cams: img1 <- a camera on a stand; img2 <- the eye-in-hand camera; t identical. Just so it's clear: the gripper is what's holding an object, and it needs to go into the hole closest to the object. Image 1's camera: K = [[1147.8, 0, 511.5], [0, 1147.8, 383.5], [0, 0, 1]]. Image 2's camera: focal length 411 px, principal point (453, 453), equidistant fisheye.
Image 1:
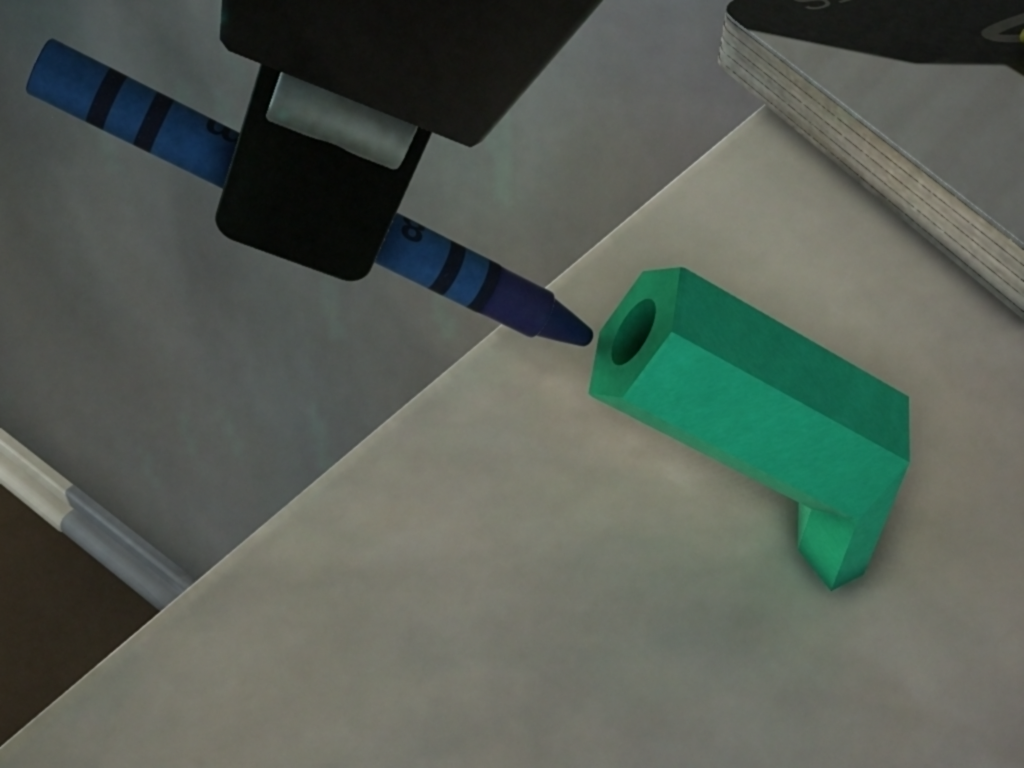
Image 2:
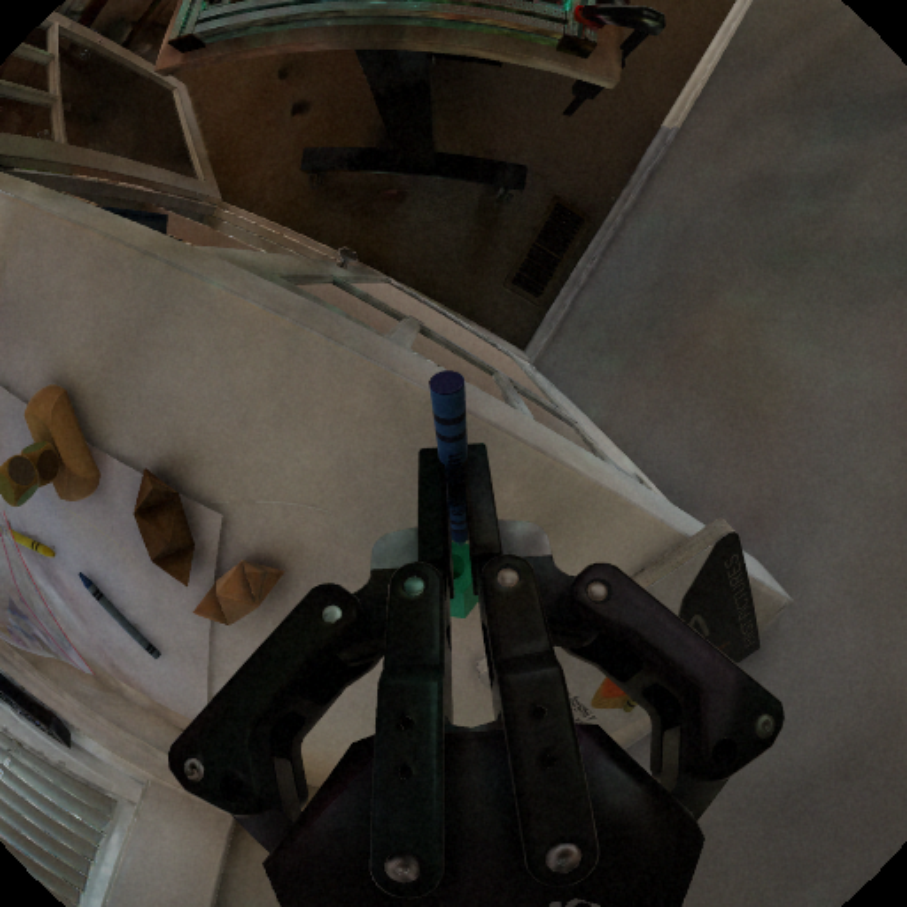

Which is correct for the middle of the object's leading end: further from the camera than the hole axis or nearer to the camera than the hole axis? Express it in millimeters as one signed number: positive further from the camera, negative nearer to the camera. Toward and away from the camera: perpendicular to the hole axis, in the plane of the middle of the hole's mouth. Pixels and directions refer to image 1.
8.8
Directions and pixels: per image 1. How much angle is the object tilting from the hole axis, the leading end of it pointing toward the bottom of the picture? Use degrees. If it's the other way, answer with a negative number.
-1
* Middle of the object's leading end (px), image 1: (591, 339)
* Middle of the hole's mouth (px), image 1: (633, 331)
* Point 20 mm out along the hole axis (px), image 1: (518, 269)
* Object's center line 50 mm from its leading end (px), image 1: (293, 191)
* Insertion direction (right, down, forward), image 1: [0.84, 0.42, 0.33]
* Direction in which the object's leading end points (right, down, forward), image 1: [0.86, 0.40, 0.32]
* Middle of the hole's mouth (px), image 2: (451, 566)
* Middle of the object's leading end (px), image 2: (461, 543)
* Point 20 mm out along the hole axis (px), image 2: (448, 547)
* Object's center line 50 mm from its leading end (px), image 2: (454, 473)
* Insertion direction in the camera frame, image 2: [0.04, 0.58, 0.82]
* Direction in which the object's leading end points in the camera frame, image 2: [0.05, 0.60, 0.80]
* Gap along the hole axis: 1.8 mm
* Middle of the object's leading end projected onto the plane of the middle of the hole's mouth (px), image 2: (461, 545)
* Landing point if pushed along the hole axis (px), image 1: (600, 344)
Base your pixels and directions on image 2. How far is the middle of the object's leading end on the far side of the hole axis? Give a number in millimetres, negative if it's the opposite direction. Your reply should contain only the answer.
8.4
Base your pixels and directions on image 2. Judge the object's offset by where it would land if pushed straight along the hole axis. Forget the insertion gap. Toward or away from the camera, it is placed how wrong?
Too far away from the camera
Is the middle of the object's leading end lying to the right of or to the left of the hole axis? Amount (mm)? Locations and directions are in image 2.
Right, 4.8 mm
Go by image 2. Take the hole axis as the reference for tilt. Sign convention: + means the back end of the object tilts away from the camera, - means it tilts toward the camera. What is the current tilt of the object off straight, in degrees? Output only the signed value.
+2
